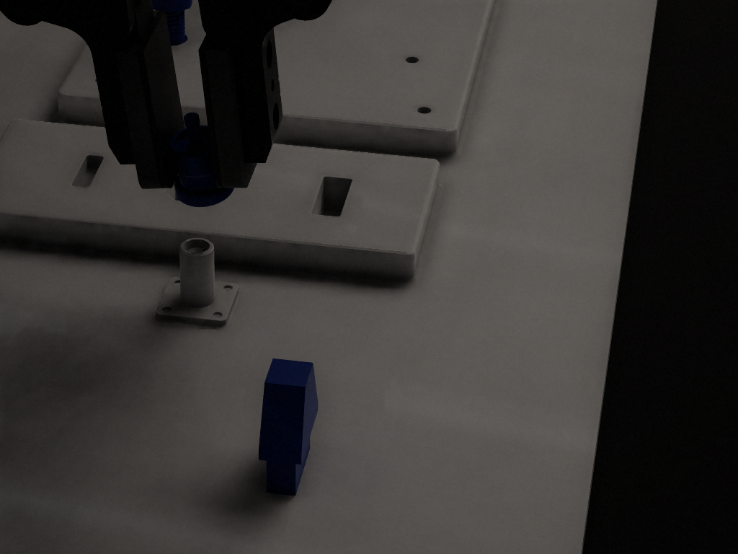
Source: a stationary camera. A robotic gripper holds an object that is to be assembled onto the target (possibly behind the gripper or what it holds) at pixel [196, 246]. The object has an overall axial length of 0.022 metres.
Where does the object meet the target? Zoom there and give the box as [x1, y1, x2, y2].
[90, 110, 290, 310]
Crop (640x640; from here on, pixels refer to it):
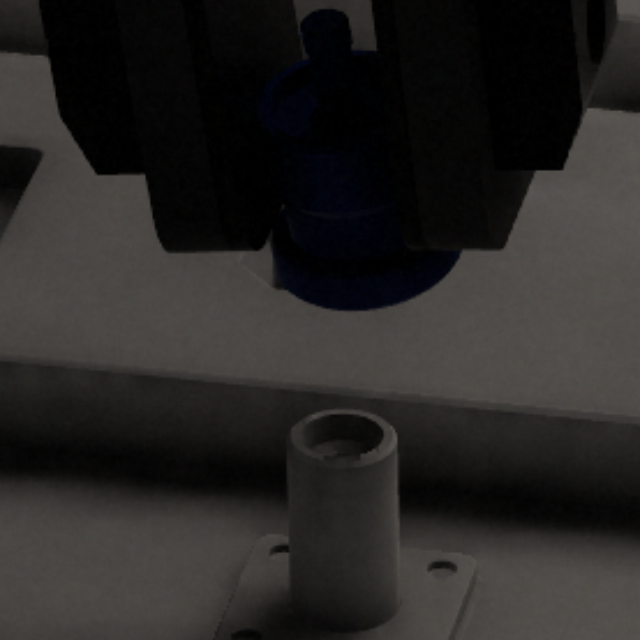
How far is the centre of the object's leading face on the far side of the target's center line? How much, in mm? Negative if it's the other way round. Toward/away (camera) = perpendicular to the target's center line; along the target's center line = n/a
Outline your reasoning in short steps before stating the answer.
Bottom at (370, 257), target at (342, 435)
Gap along the axis ≈ 13.8 mm
Pushed straight on, it lands at (372, 415)
Its miss has a component of 19.0 px to the far side
Scale that way ≈ 6.84 px/mm
Offset = 19.0 / 6.84 = 2.8 mm
Answer: +2.8
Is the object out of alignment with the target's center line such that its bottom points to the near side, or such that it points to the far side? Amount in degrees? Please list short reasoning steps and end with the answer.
If it were straight, the object would be seen about 60° from end-on
It's seen about 55° from end-on
Its rear end leans 60 - 55 = 5° to the near side, so its bottom points to the far side
Answer: 5° to the far side
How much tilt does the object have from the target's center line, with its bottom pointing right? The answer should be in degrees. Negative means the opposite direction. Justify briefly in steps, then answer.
Bottom at (370, 257)
20 mm back along its center line: (327, 38)
If it were straight, that would be at (366, 20)
The difference has a component of 39.8 px left
At about 13.72 px/mm, that's 39.8 / 13.72 = 2.9 mm
Its rear end leans asin(2.9 / 20) = 8° that way, so its bottom points right
Answer: +8
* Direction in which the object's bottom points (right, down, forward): [0.12, 0.78, 0.61]
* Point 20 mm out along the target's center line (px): (337, 204)
